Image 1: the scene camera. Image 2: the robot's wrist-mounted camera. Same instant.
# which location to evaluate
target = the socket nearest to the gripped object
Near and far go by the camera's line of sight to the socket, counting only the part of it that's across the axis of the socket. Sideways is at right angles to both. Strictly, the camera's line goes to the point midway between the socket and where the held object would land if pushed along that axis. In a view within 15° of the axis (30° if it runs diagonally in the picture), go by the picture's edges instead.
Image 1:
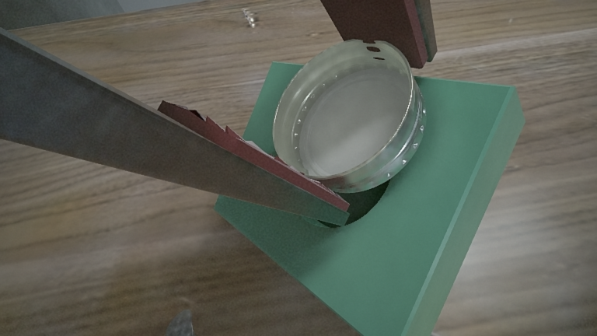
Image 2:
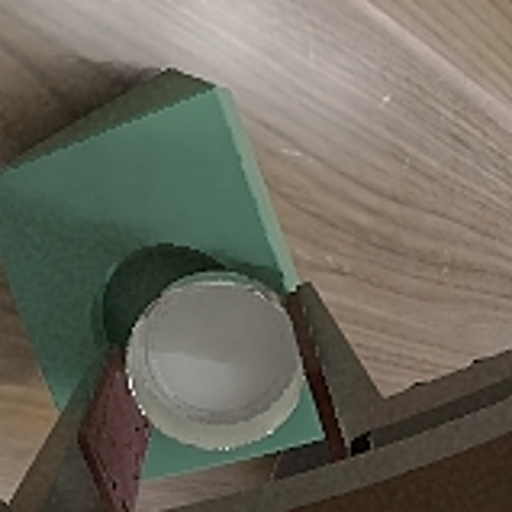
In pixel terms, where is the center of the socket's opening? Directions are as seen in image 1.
(332, 161)

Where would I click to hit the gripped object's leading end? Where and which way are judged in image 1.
(356, 129)

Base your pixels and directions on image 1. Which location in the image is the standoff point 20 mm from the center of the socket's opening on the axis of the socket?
(289, 142)

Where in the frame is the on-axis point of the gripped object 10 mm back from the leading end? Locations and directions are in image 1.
(339, 111)

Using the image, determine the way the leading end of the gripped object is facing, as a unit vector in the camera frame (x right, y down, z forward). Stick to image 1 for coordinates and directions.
[0.57, 0.34, 0.74]

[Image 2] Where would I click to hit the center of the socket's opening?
(170, 327)

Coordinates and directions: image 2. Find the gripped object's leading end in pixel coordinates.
(218, 350)

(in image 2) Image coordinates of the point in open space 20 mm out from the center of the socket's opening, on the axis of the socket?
(147, 352)

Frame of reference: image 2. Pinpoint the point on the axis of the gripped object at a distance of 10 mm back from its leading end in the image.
(215, 363)

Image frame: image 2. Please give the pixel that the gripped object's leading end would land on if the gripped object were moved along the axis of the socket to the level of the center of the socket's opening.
(221, 343)

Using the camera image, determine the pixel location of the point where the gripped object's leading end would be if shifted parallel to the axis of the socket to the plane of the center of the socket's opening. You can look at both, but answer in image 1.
(365, 134)

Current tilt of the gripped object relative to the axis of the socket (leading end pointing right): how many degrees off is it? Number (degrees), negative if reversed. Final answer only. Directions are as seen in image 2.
-8

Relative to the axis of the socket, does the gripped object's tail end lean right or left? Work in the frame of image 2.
Right

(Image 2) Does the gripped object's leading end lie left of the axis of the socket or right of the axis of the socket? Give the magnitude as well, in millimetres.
12.7 mm right

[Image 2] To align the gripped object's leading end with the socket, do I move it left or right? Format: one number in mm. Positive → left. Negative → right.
12.7

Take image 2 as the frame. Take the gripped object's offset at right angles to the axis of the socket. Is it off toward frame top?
No

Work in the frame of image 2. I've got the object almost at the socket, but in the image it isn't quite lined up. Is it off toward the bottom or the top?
bottom

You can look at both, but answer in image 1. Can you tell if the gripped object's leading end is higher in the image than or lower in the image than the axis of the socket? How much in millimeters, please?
11.7 mm higher

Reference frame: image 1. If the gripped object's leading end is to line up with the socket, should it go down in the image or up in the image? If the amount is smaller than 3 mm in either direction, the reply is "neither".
Down
